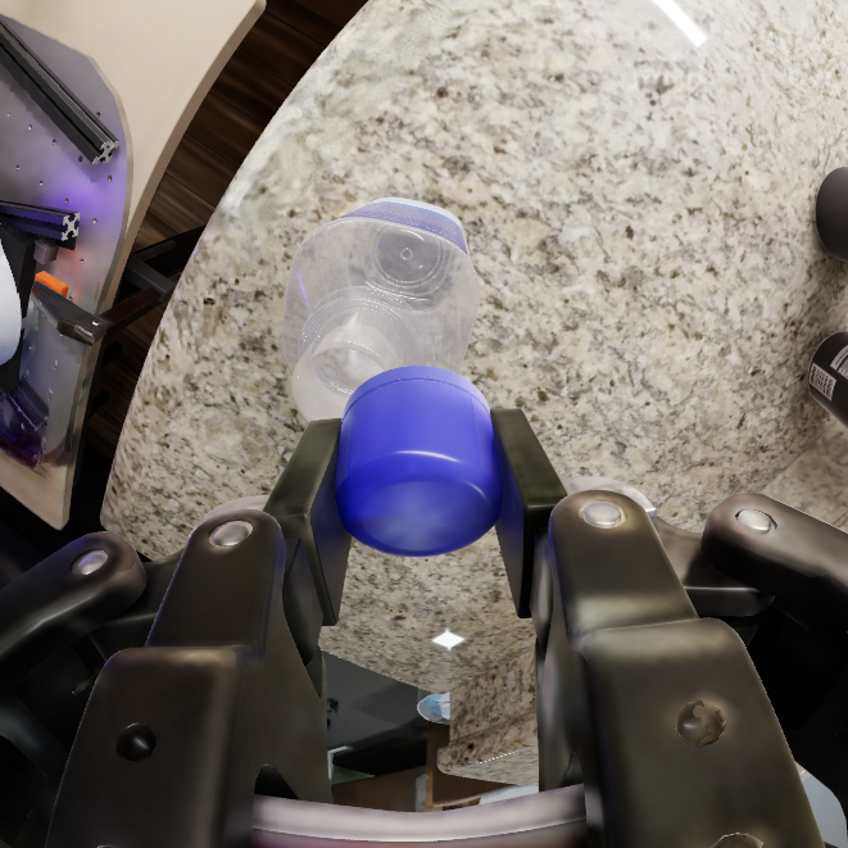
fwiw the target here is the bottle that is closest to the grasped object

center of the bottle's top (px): x=344, y=392
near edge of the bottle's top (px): x=355, y=342
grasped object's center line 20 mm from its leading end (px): x=418, y=503
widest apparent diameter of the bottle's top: 110 px
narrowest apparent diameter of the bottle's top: 96 px
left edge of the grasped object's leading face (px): x=342, y=413
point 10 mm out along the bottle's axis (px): x=334, y=415
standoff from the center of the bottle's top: 10.5 mm
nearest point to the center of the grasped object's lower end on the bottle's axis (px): x=334, y=416
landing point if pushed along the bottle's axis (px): x=419, y=401
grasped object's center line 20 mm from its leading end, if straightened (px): x=410, y=489
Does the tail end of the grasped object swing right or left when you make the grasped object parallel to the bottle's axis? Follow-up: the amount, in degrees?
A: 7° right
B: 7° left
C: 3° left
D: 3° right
B
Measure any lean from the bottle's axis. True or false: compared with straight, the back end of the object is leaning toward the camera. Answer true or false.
false
